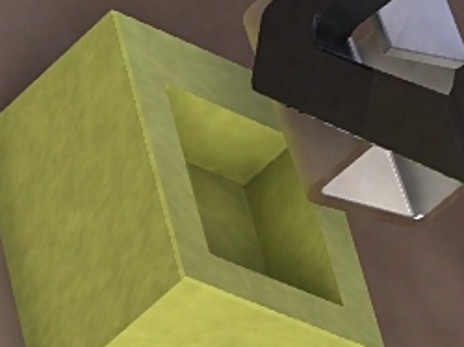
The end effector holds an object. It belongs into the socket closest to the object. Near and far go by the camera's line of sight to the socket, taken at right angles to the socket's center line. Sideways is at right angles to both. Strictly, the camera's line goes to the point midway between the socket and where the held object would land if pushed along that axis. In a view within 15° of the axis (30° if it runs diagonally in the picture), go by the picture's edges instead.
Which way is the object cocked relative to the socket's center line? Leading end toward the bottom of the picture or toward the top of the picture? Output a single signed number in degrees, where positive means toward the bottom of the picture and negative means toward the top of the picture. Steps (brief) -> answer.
Leading end at (325, 127)
20 mm back along its center line: (417, 48)
If it were straight, that would be at (417, 45)
The difference has a component of 2.1 px toward the bottom of the picture
At about 6.97 px/mm, that's 2.1 / 6.97 = 0.3 mm
Its rear end leans asin(0.3 / 20) = 1° that way, so its leading end points toward the top of the picture
=> -1

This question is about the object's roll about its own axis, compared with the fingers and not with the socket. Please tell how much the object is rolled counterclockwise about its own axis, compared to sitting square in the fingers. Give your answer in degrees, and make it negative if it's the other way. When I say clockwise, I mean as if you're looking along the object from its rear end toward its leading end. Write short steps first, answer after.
Across its leading end, its midline runs from (293, 39) to (357, 216)
Square in the fingers, that would run from (302, 43) to (348, 213)
So it's rolled about 7° counterclockwise
=> +7

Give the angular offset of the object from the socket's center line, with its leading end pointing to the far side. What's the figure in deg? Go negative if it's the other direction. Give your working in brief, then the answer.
If it were straight, the object would be seen about 62° from end-on
It's seen about 60° from end-on
Its rear end leans 62 - 60 = 2° to the near side, so its leading end points to the far side
=> +2

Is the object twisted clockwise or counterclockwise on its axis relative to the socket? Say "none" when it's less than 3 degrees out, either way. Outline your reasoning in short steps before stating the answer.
Across its leading end, its midline runs from (293, 39) to (357, 216)
Matched to the socket, that would run from (303, 43) to (346, 213)
So it's rolled about 8° counterclockwise
=> Counterclockwise

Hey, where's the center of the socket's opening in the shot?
(253, 194)

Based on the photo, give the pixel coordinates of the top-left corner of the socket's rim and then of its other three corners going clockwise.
(164, 82), (295, 138), (343, 307), (209, 253)

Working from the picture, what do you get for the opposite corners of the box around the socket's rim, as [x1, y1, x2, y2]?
[164, 82, 343, 307]

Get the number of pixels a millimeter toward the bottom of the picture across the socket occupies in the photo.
6.8

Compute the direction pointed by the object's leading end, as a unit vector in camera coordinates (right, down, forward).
[-0.66, 0.56, 0.51]
